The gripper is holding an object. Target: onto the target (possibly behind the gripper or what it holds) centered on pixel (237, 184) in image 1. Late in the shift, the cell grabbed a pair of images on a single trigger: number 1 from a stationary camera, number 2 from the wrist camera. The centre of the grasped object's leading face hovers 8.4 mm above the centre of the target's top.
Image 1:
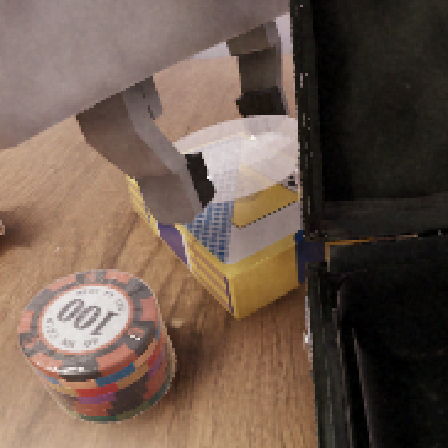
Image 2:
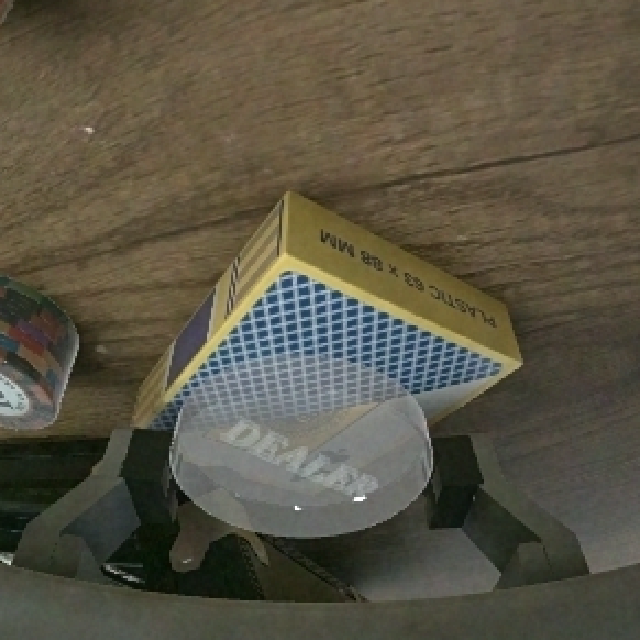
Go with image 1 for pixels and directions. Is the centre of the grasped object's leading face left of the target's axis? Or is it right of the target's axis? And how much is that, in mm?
Left, 0.9 mm
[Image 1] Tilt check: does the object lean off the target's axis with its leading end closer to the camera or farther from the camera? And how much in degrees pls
Closer, 5 deg
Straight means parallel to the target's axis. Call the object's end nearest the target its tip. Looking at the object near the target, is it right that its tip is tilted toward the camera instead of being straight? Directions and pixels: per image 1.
Yes
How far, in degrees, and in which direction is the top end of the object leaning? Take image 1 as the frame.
9° to the left
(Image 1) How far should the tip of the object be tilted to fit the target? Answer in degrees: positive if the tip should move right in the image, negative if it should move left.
-9°
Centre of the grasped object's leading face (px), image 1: (233, 166)
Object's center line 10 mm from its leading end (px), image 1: (226, 143)
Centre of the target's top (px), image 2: (303, 416)
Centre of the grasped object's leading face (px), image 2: (301, 444)
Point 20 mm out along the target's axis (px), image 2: (302, 488)
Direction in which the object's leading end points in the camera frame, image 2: [-0.03, -0.50, 0.86]
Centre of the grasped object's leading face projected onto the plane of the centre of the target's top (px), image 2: (302, 414)
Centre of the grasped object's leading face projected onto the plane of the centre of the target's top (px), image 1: (235, 184)
